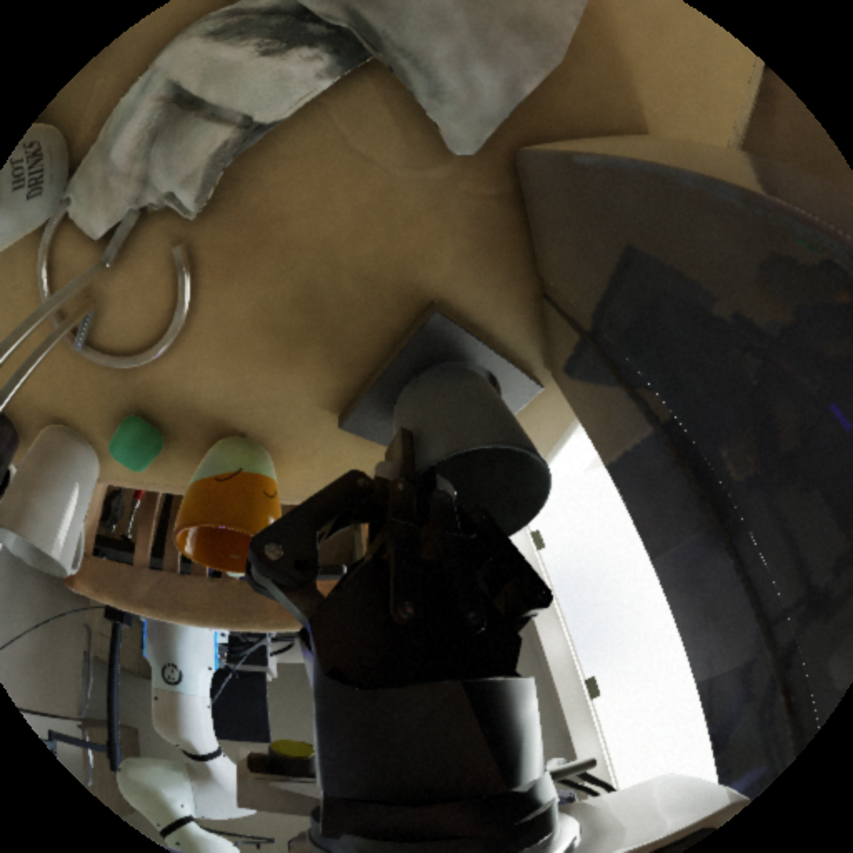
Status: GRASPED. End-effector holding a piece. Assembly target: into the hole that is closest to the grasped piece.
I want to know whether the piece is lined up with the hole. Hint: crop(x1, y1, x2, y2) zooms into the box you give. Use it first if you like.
crop(290, 290, 570, 570)
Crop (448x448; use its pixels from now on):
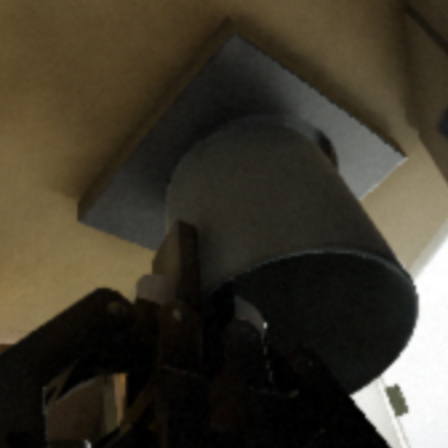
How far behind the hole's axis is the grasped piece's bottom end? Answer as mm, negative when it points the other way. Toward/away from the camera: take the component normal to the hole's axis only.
-5.8
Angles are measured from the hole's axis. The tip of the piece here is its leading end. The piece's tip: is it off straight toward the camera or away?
Away, by 9°.
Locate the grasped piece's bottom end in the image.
(251, 198)
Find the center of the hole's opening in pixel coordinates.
(254, 187)
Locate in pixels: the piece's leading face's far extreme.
(272, 257)
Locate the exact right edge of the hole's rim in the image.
(337, 158)
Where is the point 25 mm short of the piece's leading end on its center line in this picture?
(262, 231)
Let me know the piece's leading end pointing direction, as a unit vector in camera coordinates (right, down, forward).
[-0.14, -0.59, 0.79]
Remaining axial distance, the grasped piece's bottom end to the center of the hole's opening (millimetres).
11.5 mm
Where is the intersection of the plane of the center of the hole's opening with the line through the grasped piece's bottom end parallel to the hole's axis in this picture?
(245, 181)
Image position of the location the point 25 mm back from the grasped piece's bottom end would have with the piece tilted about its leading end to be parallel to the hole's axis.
(265, 237)
